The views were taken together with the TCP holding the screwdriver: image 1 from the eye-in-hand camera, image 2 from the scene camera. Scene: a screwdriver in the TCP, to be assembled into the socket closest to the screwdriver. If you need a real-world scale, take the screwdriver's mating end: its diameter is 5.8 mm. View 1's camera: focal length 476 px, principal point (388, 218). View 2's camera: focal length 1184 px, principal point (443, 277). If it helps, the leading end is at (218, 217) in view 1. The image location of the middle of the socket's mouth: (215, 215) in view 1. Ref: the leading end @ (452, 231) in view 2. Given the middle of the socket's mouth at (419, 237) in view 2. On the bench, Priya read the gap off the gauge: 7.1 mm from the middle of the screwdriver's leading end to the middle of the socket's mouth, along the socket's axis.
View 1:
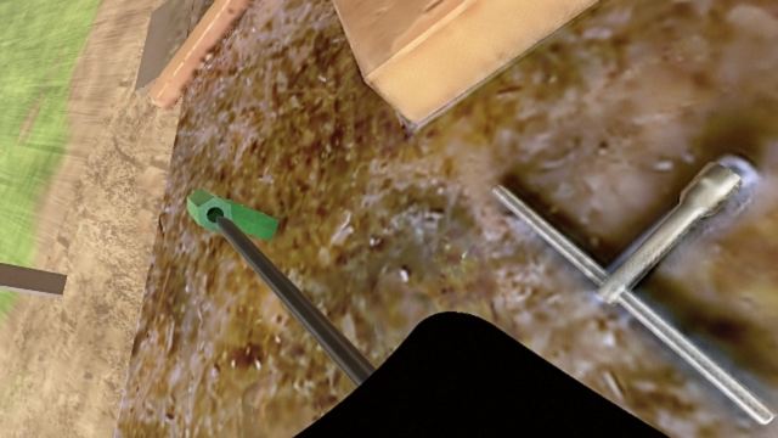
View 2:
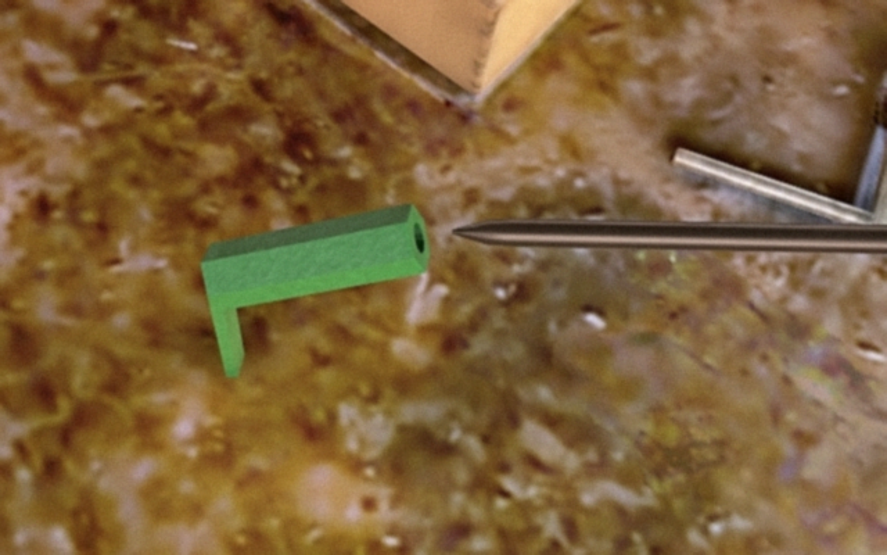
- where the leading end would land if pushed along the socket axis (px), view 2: (419, 238)
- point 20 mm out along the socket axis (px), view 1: (223, 222)
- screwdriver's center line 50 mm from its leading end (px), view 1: (266, 270)
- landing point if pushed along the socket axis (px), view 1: (215, 215)
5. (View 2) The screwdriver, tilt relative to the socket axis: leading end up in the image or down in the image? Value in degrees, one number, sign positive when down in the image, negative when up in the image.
-12
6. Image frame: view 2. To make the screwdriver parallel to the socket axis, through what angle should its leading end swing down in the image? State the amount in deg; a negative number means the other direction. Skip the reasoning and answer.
12
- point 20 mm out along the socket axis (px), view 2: (513, 219)
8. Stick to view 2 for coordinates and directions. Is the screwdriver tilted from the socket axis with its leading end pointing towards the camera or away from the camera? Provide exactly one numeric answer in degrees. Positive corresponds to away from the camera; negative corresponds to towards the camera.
-8
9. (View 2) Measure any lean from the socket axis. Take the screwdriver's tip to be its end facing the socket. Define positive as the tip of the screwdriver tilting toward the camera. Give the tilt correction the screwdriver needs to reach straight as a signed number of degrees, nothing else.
-8
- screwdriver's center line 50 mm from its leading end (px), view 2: (704, 236)
